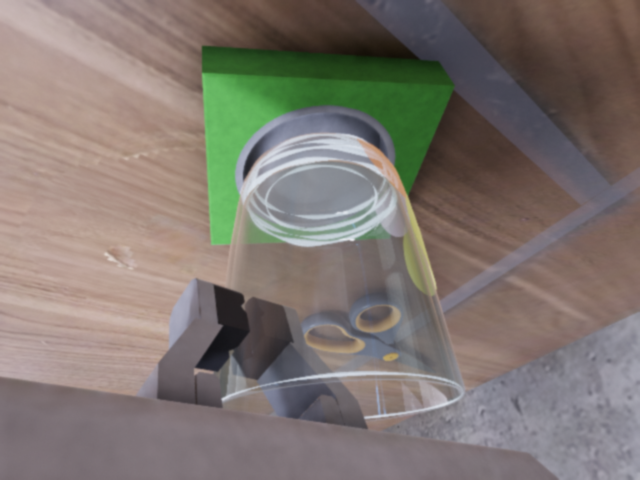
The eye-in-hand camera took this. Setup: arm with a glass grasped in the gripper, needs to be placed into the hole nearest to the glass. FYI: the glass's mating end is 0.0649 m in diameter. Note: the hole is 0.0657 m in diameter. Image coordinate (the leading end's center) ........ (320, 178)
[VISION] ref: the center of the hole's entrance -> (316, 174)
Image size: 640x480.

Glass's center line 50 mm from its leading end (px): (329, 289)
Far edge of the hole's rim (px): (328, 220)
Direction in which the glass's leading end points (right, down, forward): [-0.06, -0.86, 0.50]
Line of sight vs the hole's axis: 44 degrees
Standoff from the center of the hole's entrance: 1.30 cm
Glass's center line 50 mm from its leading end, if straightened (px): (345, 277)
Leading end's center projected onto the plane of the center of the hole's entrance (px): (315, 157)
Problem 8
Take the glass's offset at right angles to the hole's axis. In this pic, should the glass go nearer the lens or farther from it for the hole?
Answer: Farther
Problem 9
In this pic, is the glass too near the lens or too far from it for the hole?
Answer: Too near
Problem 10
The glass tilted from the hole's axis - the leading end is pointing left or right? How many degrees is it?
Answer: Right, 8 degrees
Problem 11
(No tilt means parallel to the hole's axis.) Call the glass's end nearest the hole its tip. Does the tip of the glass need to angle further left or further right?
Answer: Further left
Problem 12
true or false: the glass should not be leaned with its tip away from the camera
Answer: false
